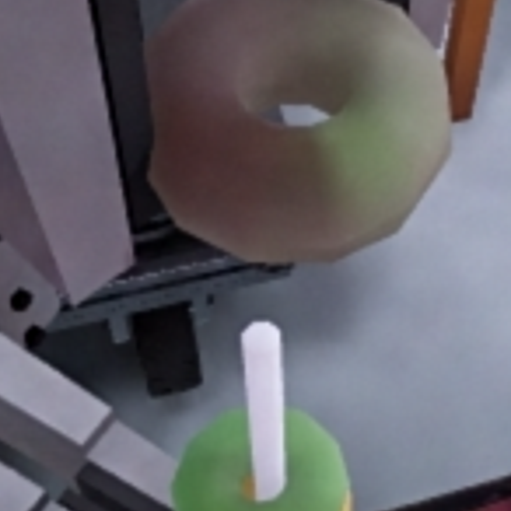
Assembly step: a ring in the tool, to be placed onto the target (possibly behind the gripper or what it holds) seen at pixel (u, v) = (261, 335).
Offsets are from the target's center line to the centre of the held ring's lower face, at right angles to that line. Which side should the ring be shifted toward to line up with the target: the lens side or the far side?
the far side
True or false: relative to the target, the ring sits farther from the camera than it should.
False
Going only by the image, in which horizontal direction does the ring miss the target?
Rightward
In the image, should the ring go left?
Yes
